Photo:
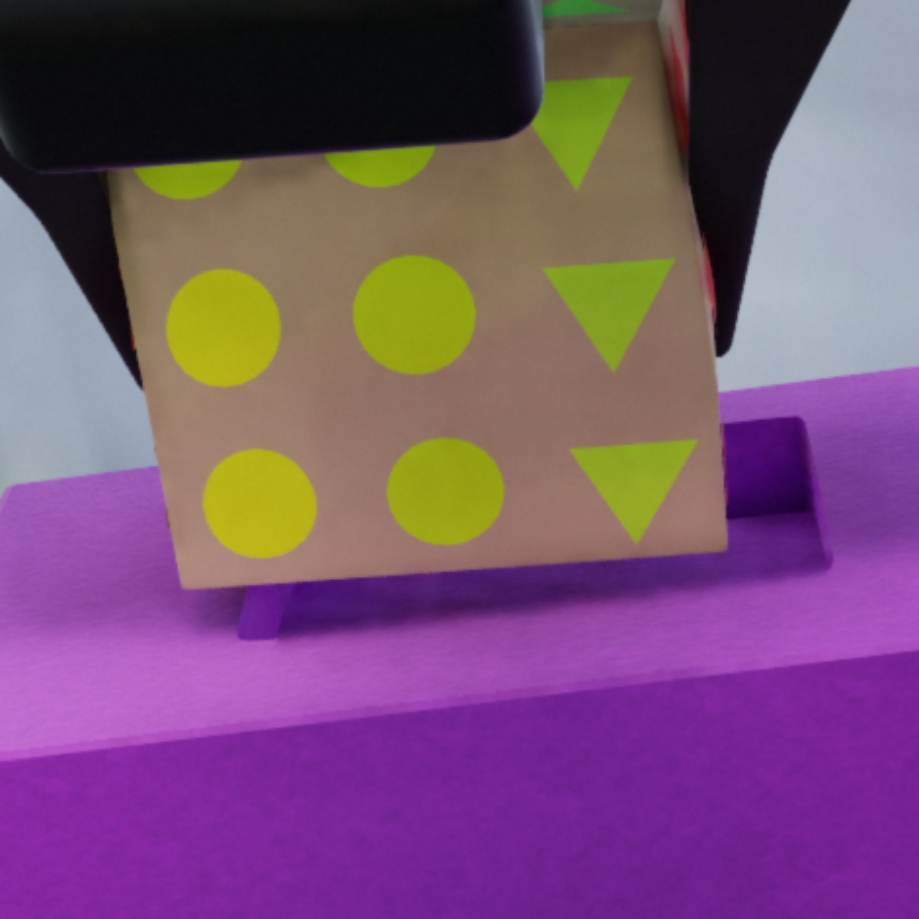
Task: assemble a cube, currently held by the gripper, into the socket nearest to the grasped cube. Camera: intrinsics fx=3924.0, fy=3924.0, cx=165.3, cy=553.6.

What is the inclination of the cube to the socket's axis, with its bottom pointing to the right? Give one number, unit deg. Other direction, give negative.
-3

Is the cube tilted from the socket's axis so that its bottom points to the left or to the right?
left

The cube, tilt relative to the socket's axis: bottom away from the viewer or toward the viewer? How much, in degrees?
away, 1 degree

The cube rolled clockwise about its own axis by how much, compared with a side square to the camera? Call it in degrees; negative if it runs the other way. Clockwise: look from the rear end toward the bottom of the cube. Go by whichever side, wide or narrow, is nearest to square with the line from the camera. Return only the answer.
2

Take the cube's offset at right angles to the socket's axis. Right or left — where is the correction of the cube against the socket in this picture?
Right

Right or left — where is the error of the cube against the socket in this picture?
Left
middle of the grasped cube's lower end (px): (455,495)
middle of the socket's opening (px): (534,522)
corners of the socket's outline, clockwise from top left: (274,480), (803,412), (839,570), (232,646)
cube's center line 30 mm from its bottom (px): (433,229)
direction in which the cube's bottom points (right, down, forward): [0.10, 0.95, 0.29]
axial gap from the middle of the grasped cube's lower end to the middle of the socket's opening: 4 mm
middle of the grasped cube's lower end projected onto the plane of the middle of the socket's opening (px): (460,530)
